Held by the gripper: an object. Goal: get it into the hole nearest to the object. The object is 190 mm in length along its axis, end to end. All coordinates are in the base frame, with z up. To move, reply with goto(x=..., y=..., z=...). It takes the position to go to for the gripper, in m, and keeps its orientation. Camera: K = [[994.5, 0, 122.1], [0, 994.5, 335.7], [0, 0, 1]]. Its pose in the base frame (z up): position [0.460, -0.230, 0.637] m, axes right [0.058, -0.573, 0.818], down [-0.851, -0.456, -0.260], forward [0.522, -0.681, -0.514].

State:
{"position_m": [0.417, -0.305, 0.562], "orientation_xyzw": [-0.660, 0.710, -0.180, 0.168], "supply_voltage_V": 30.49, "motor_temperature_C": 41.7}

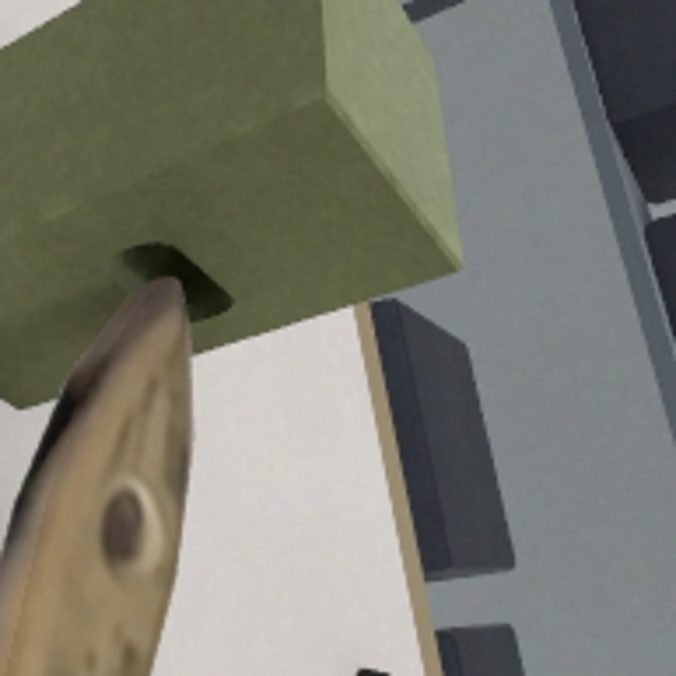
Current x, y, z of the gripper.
[0.417, -0.305, 0.562]

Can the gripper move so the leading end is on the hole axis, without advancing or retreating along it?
goto(x=0.417, y=-0.308, z=0.560)
